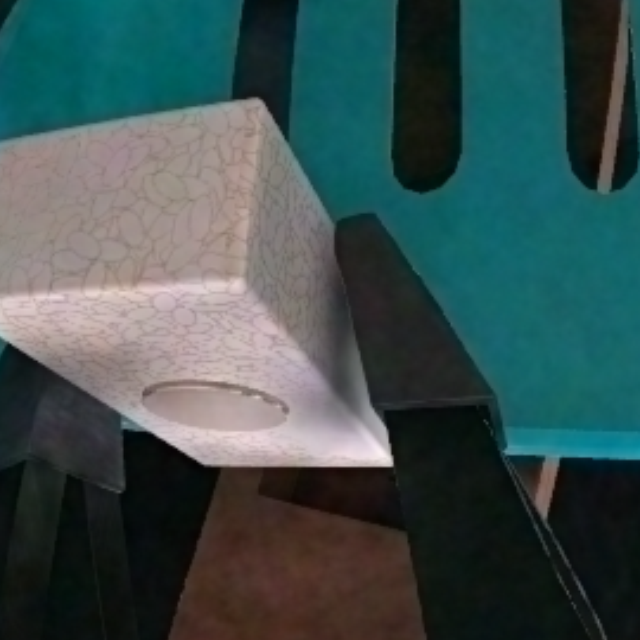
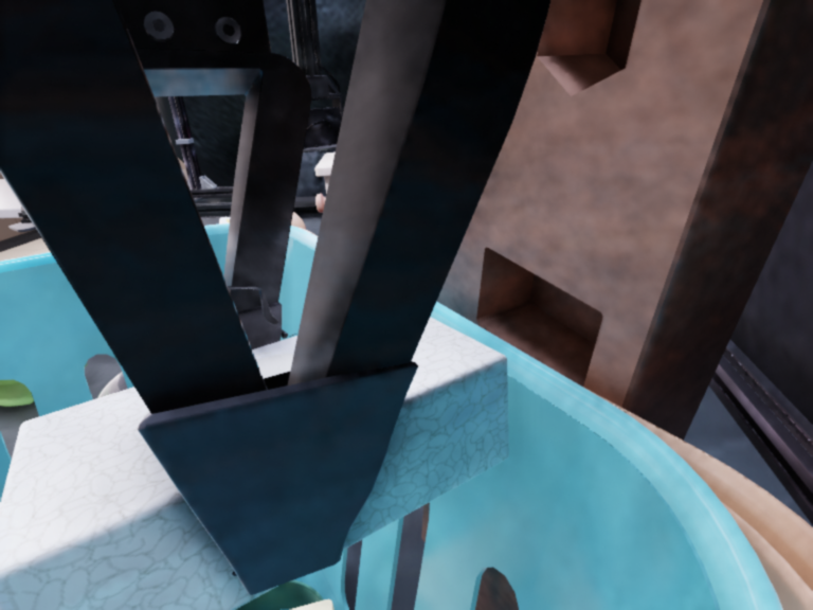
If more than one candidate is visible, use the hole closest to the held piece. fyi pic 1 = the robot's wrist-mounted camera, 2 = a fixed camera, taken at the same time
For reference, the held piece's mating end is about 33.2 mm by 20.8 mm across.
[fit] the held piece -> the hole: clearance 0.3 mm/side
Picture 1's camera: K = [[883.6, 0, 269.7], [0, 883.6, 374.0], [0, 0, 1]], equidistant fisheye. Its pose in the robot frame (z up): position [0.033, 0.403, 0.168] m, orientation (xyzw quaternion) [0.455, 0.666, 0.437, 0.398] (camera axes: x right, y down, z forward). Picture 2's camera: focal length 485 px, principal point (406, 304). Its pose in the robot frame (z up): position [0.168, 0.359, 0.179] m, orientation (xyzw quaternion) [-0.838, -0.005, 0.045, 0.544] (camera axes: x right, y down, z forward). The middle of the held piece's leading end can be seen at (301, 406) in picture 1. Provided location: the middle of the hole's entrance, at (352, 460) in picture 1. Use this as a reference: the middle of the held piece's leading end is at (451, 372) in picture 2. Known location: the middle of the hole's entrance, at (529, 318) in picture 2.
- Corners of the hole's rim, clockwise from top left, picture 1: (287, 391), (453, 424), (423, 535), (256, 494)
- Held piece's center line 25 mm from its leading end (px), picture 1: (248, 353)
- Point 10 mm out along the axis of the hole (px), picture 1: (338, 447)
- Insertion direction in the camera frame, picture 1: [0.33, 0.33, 0.88]
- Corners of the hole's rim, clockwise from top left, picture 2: (485, 245), (604, 313), (579, 400), (476, 321)
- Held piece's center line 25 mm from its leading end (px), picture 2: (335, 420)
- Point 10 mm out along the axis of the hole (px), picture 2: (495, 331)
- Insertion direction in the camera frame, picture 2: [0.85, -0.27, 0.46]
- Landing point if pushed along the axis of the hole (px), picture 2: (539, 335)
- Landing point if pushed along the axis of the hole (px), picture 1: (339, 443)
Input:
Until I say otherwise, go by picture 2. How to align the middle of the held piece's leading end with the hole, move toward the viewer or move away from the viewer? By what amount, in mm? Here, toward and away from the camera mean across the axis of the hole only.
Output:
Away, 0.6 mm
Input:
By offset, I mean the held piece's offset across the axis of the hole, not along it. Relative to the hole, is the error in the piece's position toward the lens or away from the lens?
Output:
Toward the lens
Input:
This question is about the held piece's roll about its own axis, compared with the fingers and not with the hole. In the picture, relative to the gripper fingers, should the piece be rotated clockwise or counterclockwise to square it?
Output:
It should be rotated counterclockwise.
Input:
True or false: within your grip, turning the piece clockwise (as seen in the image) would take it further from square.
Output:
True
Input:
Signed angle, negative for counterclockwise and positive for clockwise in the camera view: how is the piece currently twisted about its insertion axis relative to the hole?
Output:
-12°
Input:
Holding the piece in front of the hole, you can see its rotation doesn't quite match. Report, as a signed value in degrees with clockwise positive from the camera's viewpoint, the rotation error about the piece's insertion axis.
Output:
-12 degrees
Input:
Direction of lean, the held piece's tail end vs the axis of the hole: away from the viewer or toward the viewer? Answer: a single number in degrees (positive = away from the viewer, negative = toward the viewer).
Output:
0
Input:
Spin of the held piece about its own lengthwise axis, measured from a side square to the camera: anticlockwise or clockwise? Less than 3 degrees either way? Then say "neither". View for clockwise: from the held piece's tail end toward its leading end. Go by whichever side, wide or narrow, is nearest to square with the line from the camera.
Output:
Clockwise
